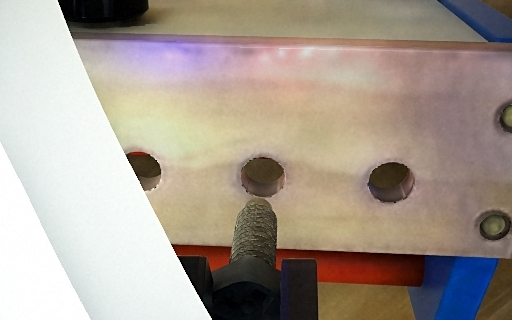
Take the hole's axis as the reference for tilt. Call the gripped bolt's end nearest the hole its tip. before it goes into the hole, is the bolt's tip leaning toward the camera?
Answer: no
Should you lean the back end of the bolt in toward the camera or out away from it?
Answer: away
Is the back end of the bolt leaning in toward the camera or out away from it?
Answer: toward
